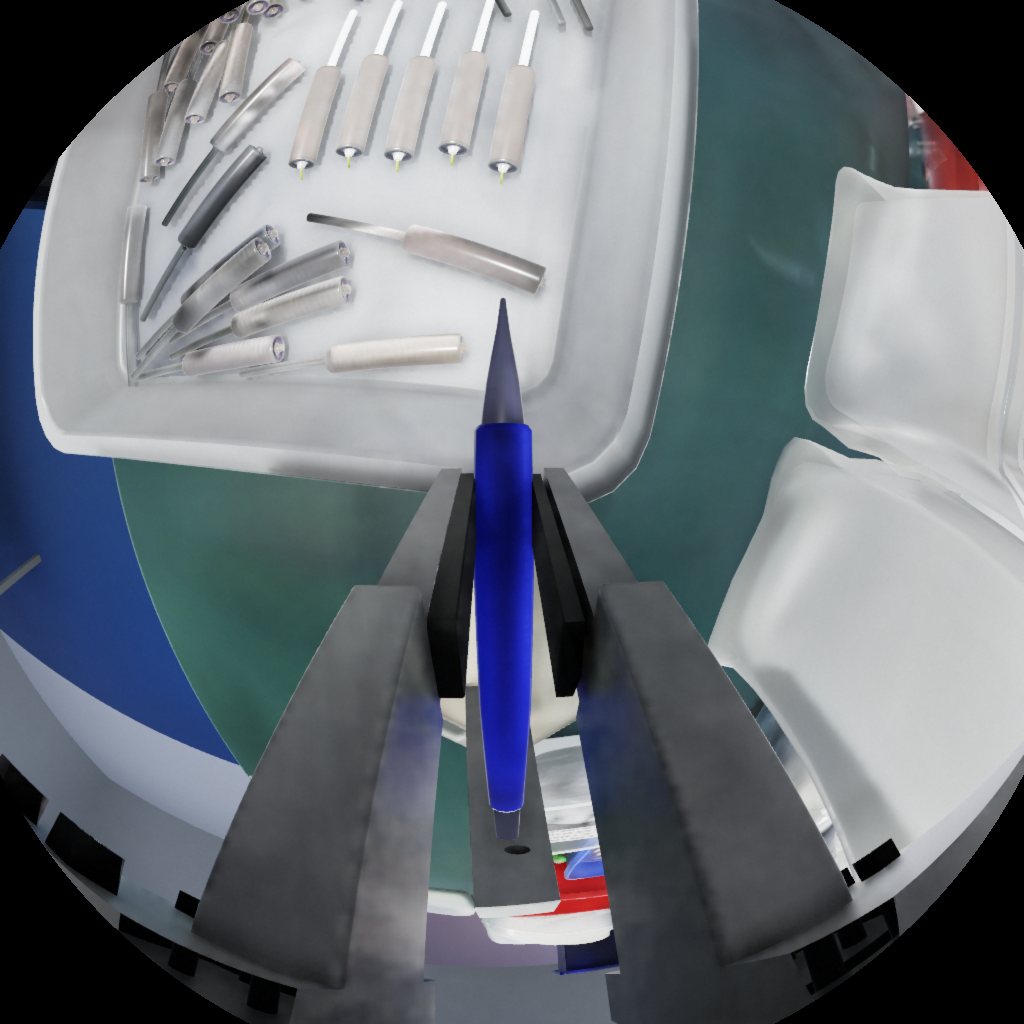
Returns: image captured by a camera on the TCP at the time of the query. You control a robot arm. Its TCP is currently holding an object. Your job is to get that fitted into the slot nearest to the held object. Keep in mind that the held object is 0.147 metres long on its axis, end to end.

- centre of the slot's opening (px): [517, 849]
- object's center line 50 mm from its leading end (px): [505, 735]
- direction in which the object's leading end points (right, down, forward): [0.00, 0.98, 0.18]
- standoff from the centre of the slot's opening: 1.07 cm
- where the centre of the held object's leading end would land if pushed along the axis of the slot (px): [507, 848]
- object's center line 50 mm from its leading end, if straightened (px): [505, 773]
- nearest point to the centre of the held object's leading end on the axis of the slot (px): [517, 841]

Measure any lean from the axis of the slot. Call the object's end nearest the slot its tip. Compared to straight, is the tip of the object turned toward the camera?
Yes

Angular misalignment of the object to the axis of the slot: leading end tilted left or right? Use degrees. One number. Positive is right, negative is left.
0

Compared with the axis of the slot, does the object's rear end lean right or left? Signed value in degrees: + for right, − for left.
0

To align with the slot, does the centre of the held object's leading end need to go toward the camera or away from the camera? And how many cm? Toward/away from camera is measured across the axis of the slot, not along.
toward, 0.05 cm
